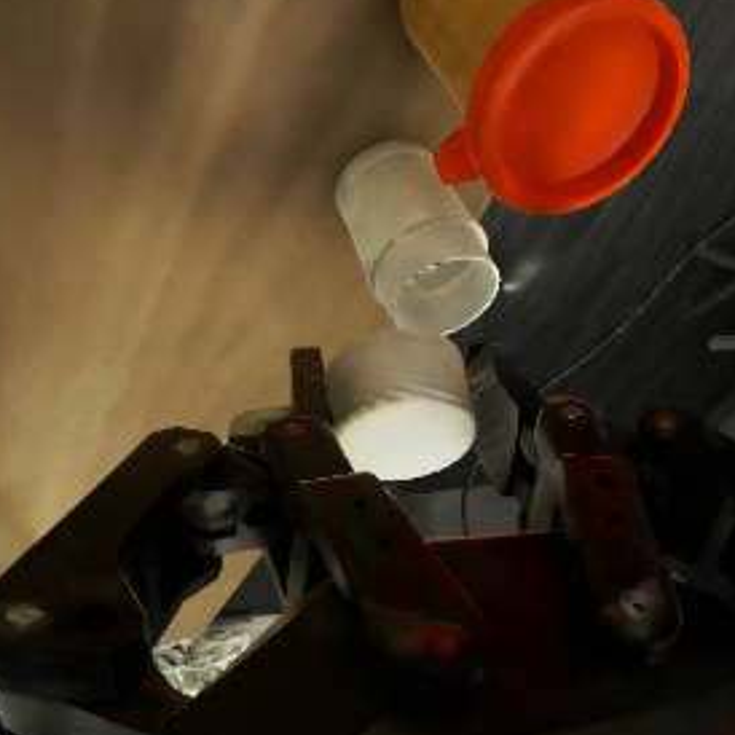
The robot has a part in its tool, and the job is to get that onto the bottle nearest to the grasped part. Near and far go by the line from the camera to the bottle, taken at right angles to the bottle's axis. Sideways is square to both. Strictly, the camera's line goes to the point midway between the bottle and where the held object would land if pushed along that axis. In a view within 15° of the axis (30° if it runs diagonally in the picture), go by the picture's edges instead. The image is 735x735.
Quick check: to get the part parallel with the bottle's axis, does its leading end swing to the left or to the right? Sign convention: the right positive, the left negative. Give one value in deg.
-8.8

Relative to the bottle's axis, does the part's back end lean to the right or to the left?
left

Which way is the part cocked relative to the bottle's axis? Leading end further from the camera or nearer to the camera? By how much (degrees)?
further, 6.7°
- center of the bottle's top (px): (446, 299)
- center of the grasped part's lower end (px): (394, 374)
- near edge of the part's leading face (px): (373, 331)
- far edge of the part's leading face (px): (411, 411)
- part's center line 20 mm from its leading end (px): (405, 446)
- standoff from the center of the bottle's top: 16 mm
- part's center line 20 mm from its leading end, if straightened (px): (421, 446)
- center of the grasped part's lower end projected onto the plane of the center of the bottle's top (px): (374, 325)
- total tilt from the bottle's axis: 11.1°
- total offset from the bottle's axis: 19 mm
